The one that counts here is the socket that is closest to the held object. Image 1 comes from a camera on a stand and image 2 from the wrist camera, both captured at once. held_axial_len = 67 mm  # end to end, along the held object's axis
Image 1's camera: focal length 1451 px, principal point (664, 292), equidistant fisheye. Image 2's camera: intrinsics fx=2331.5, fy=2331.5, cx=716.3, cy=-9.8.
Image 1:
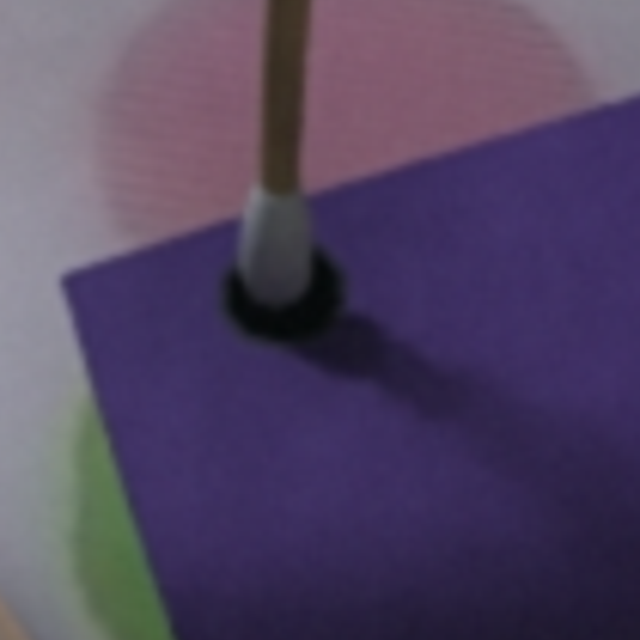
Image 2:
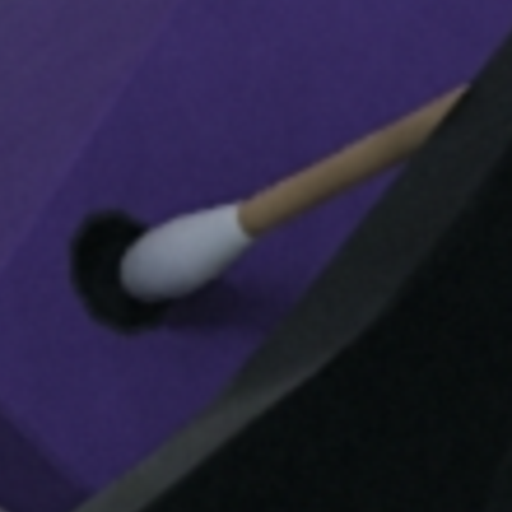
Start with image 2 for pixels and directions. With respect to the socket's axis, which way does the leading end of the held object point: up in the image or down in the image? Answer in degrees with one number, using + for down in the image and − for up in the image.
4.8
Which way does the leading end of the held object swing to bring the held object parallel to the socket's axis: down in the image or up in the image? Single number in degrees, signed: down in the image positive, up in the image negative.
-4.8
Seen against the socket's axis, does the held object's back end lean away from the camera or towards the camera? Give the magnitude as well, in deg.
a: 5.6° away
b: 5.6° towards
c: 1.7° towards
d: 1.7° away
a
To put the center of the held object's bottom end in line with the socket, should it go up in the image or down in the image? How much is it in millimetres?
up, 0.7 mm
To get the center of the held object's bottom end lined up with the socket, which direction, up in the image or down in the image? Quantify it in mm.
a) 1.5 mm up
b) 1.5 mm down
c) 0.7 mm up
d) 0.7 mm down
c
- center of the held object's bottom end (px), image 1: (275, 297)
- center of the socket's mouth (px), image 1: (282, 292)
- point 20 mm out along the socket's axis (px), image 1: (245, 44)
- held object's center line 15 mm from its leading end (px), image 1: (281, 105)
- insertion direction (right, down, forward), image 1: [-0.12, 0.56, 0.82]
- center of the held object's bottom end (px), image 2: (128, 283)
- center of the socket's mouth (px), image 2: (121, 272)
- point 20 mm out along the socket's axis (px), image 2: (371, 173)
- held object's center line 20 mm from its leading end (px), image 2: (388, 148)
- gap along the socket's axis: 0.5 mm
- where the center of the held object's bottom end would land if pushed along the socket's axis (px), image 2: (122, 285)
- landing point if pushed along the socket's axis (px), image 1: (276, 302)
